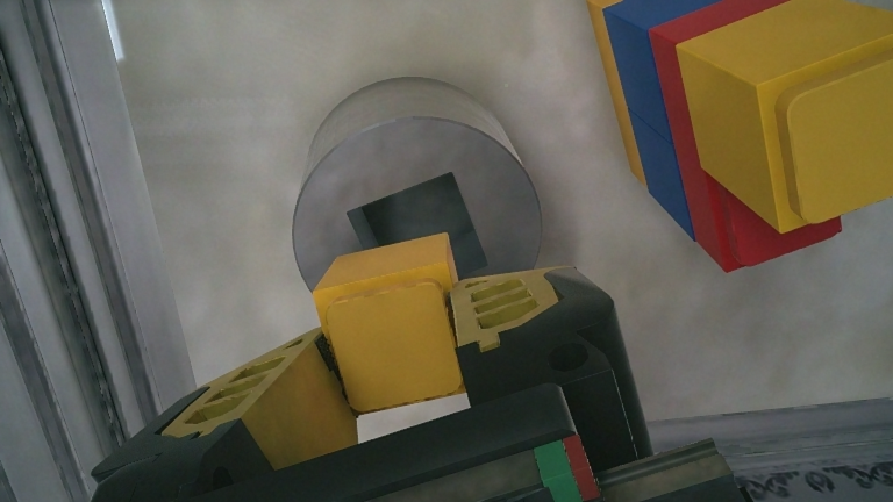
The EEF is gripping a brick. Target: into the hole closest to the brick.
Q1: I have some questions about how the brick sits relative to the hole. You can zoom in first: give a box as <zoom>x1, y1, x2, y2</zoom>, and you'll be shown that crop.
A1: <zoom>190, 32, 660, 502</zoom>
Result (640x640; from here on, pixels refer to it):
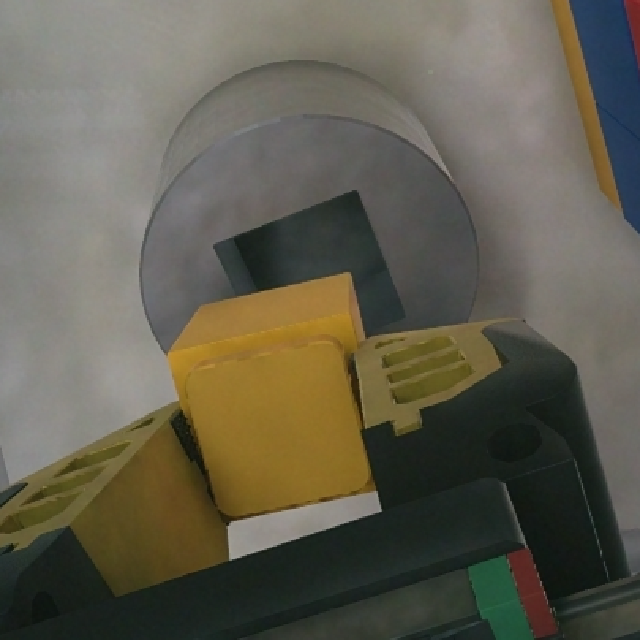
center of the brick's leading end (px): (292, 362)
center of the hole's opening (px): (312, 282)
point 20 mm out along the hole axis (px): (318, 325)
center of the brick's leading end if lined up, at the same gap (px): (316, 309)
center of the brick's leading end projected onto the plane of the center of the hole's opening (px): (290, 332)
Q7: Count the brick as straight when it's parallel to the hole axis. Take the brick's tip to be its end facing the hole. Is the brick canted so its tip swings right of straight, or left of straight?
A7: Right
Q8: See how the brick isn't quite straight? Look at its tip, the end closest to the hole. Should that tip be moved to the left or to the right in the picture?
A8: Left
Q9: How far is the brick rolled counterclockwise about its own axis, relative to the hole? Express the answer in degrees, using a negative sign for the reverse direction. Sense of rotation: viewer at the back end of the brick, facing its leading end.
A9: -8
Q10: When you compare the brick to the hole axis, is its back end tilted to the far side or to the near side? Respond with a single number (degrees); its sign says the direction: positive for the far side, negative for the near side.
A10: -15
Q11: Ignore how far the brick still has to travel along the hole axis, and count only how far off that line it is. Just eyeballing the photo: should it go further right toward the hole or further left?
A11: It should go further right.
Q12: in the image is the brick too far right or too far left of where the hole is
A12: too far left
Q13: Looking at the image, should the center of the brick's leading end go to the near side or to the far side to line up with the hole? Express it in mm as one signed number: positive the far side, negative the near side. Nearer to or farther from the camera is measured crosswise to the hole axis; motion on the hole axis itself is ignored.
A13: -12
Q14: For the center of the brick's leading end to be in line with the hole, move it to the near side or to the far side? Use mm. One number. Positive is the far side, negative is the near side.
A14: -12
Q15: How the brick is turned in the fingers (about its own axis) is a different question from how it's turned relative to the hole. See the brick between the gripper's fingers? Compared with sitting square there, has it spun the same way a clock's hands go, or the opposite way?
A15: It has spun the same way as a clock's hands, by 7°.
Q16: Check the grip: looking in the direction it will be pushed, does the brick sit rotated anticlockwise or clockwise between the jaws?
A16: It sits rotated clockwise between the jaws.
